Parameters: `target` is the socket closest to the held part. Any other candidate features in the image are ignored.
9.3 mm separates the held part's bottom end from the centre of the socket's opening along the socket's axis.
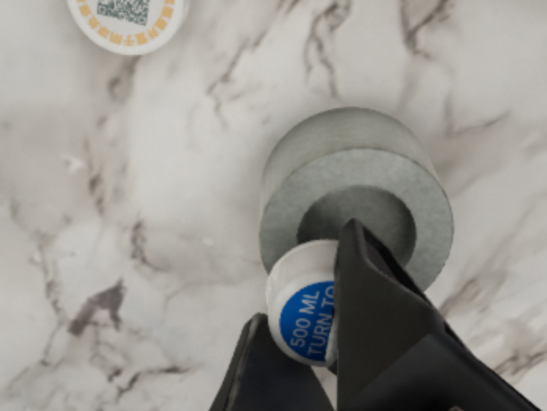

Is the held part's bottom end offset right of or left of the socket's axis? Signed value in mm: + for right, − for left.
-10.4
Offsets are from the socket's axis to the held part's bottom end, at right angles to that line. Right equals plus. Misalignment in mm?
-10.4 mm
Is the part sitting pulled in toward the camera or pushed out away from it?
Pushed out away from the camera, 8.1 mm.
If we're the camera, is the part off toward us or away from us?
away from us
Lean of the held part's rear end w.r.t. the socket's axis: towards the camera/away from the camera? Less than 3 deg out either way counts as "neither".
neither
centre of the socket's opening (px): [356, 240]
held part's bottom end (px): [324, 290]
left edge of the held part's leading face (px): [266, 300]
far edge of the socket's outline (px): [363, 291]
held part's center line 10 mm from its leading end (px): [327, 311]
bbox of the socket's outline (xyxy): [296, 184, 416, 291]
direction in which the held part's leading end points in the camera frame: [-0.01, -0.58, 0.81]
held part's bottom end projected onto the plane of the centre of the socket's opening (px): [322, 272]
